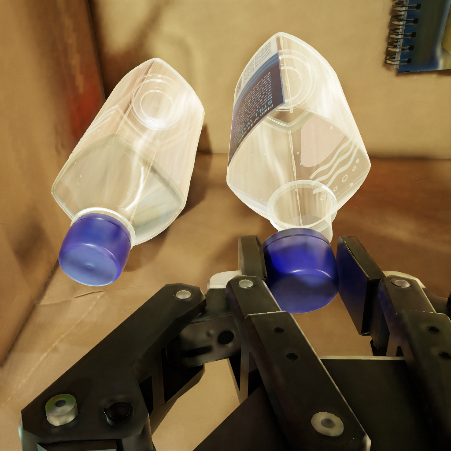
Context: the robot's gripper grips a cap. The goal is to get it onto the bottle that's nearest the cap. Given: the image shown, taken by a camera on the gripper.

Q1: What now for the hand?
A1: Swing the cap's tail end 3° to the left and 7° toward the viewer, pivoting on its leading end. Move the cap 6 mm to the right. Then slide it straight on.
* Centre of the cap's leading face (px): (294, 251)
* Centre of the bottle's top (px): (305, 236)
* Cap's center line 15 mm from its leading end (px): (298, 280)
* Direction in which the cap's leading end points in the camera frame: [-0.01, -0.71, 0.70]
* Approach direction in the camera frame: [0.05, -0.64, 0.77]
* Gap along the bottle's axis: 8 mm
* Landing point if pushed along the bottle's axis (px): (292, 238)
